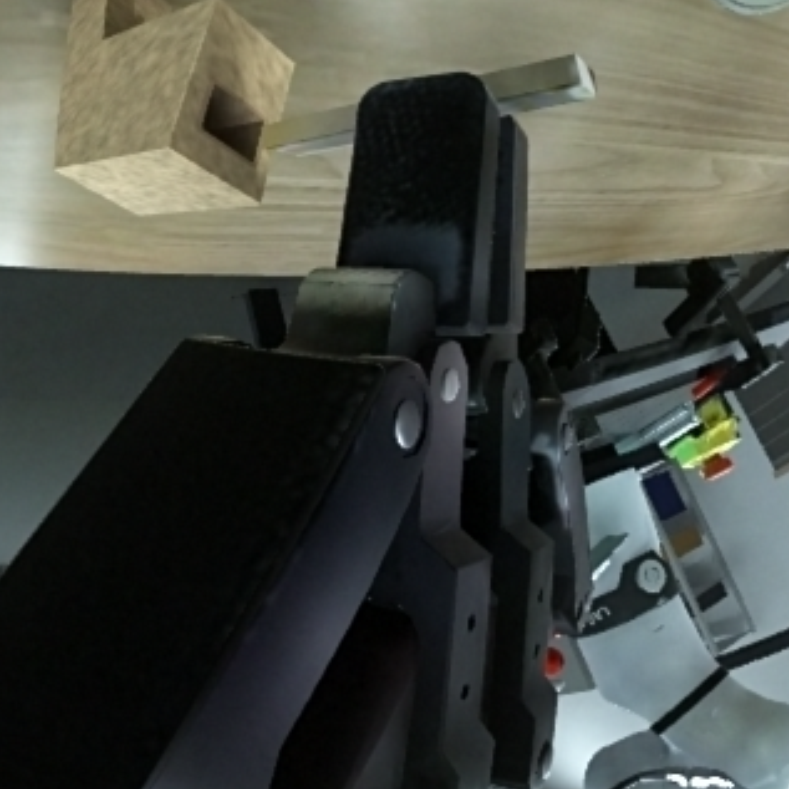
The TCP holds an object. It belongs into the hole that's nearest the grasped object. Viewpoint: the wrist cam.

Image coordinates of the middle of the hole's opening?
(234, 124)
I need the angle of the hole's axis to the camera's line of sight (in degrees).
46
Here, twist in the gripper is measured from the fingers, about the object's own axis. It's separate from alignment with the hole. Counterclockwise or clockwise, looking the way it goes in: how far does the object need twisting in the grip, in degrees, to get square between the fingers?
clockwise, 12 degrees
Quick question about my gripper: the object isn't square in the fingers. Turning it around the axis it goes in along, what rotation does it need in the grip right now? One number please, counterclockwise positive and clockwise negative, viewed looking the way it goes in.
-12°
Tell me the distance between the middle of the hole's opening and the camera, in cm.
13.2 cm
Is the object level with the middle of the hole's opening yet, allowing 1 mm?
no
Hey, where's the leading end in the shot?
(279, 141)
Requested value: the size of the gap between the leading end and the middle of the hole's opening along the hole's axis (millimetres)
11
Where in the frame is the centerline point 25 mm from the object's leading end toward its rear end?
(397, 116)
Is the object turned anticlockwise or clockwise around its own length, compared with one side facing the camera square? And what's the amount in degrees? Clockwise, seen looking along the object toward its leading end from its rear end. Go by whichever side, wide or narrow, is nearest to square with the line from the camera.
19° clockwise
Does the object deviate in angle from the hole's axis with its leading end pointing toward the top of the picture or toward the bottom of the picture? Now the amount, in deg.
2° down
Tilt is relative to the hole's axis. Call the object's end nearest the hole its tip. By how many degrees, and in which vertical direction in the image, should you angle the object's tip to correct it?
2° up
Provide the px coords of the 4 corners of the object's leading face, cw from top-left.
(263, 125), (294, 135), (295, 157), (263, 148)
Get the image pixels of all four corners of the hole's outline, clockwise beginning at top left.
(214, 83), (264, 120), (253, 163), (200, 128)
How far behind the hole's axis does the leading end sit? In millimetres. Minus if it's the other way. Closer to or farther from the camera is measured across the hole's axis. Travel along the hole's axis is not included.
-1
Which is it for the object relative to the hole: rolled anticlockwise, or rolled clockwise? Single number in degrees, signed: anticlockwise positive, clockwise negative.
+16
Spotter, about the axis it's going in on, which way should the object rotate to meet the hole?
Clockwise
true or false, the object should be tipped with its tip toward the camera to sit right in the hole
false
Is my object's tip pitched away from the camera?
No.
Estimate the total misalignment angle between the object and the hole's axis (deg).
4
